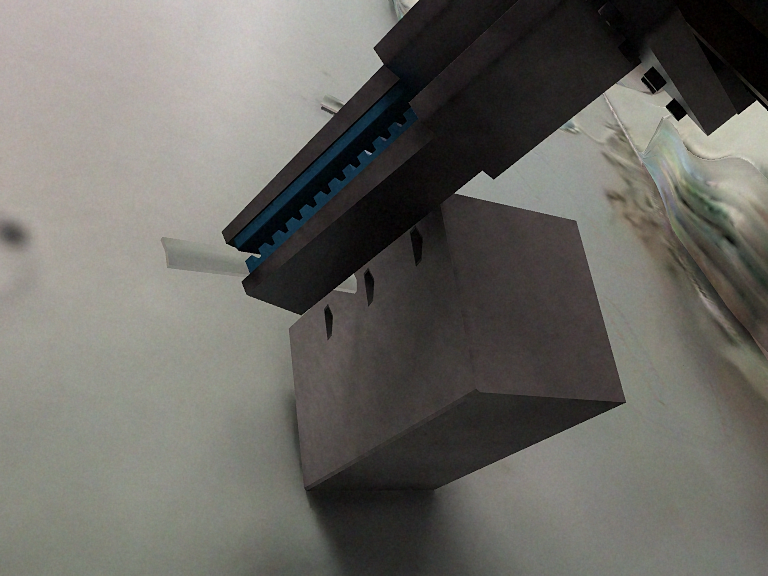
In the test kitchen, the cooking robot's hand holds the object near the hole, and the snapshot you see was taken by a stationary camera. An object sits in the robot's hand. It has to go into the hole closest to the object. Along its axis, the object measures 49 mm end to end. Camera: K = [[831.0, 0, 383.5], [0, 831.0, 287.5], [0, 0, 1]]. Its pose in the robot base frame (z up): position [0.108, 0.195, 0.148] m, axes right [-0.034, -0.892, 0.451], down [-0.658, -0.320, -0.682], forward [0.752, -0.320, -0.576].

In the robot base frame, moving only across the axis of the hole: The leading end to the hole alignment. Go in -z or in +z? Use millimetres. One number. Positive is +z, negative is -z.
2
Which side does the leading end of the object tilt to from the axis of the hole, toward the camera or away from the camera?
Away
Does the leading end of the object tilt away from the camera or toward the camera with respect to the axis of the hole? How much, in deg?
Away, 12°
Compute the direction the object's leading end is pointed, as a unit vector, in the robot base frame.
[0.41, -0.90, -0.15]
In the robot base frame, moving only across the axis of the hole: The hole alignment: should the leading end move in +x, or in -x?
-x
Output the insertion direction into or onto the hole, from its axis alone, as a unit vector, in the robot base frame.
[0.28, -0.96, 0.00]
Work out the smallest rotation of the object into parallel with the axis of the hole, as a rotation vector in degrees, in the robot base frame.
[-8, -2, -8]
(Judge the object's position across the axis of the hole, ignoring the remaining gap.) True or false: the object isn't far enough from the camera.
False
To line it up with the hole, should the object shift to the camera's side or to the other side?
the camera's side
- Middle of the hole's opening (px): (370, 285)
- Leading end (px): (354, 282)
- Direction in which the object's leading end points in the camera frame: [0.72, 0.12, 0.68]
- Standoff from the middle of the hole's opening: 3 mm
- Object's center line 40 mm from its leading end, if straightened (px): (187, 258)
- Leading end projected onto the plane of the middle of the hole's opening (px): (364, 283)
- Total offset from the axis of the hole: 3 mm
